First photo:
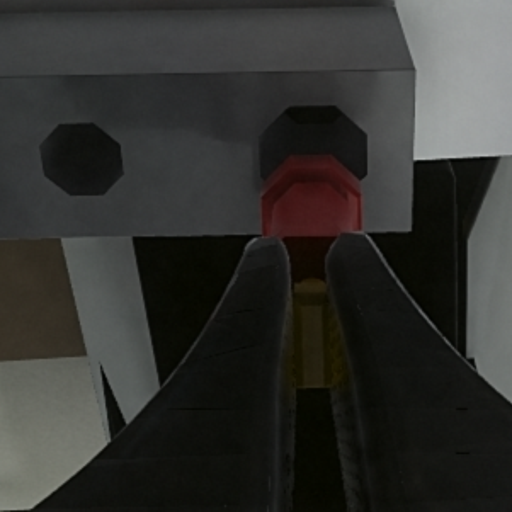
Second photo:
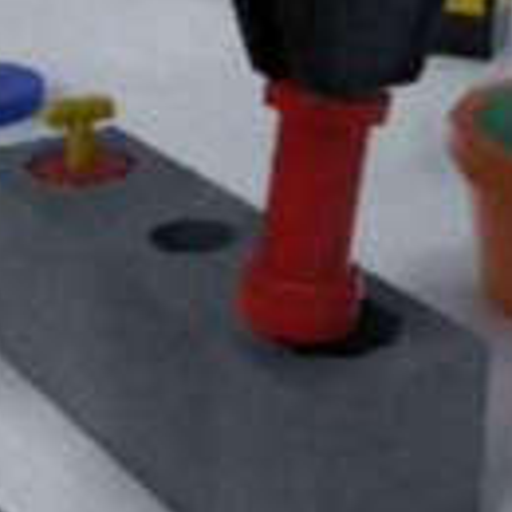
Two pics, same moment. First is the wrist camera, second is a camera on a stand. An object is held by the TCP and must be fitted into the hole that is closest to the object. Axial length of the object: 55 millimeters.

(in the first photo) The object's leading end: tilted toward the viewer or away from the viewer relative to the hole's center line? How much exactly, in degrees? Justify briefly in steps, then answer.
If it were straight, the object would be seen about 29° from end-on
It's seen about 21° from end-on
Its tail end leans 29 - 21 = 8° toward the viewer, so its leading end points away from the viewer
=> Away, 8°
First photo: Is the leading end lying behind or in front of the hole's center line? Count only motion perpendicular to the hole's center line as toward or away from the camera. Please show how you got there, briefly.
The first photo: leading end at [311, 198], hole at [313, 155]
The second photo: leading end at [296, 319], hole at [336, 326]
Let g be the gap along the axis, d the offset away from the first photo's camera, and s the offset to the right in the first photo
s ≈ -0.2 mm
In the first photo it looks 8.5 mm out along the axis: 0.44 g + 0.9 d = 8.5
In the second photo it looks 1.0 mm out along the axis: 0.88 g - 0.27 d - 0.39 s = 1.0
Solving: g = 3.4 mm, d = 7.8 mm
=> Behind
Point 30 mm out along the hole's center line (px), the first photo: [312, 236]
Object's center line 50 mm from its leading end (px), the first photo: [312, 328]
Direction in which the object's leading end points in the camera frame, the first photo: [-0.02, -0.25, 0.97]
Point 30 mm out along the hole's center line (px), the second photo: [339, 161]
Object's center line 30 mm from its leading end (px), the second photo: [321, 146]
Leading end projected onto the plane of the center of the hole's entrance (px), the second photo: [295, 338]
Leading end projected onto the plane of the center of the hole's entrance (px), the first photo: [311, 190]
